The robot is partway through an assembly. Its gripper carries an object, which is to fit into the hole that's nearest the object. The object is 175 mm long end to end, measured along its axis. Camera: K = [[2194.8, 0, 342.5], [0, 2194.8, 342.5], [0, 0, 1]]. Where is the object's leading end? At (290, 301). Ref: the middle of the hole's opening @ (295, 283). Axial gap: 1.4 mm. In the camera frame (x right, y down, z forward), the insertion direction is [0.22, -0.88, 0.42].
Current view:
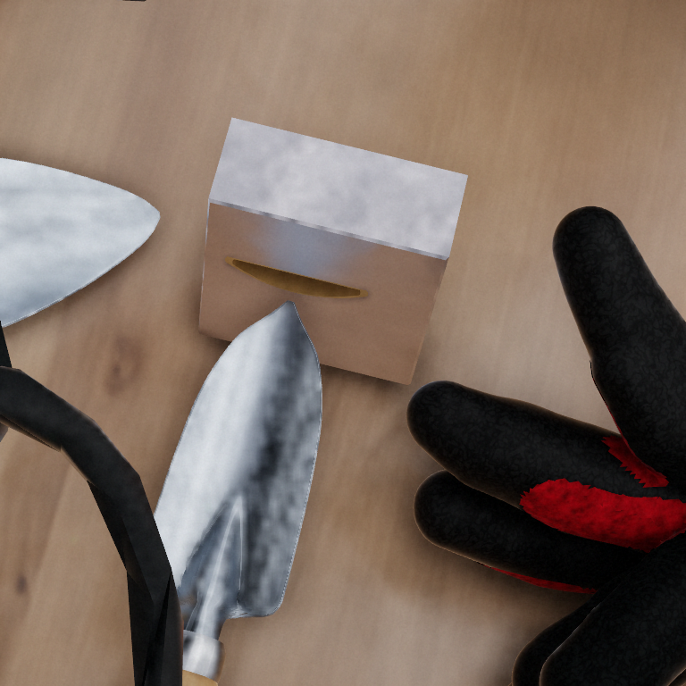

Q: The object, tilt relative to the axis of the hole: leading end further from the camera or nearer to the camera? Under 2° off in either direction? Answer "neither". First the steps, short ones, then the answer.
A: Leading end at (290, 301)
50 mm back along its center line: (228, 516)
If it were straight, that would be at (235, 509)
The difference has a component of 10.0 px further from the camera
At about 1.62 px/mm, that's 10.0 / 1.62 = 6.2 mm
Its tail end leans asin(6.2 / 50) = 7° that way, so its leading end points nearer to the camera
Answer: Nearer

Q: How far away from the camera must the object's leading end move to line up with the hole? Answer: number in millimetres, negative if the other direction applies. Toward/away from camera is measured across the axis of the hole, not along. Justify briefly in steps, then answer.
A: Leading end at (290, 301), hole at (295, 283)
Gap along the axis ≈ 1.4 mm
Pushed straight in, it lands at (292, 295)
Its miss has a component of 12.8 px further from the camera
Scale that way ≈ 2.01 px/mm
Offset = 12.8 / 2.01 = 6.4 mm
Answer: -6.4

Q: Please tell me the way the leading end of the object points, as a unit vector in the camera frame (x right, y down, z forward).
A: [0.26, -0.92, 0.31]
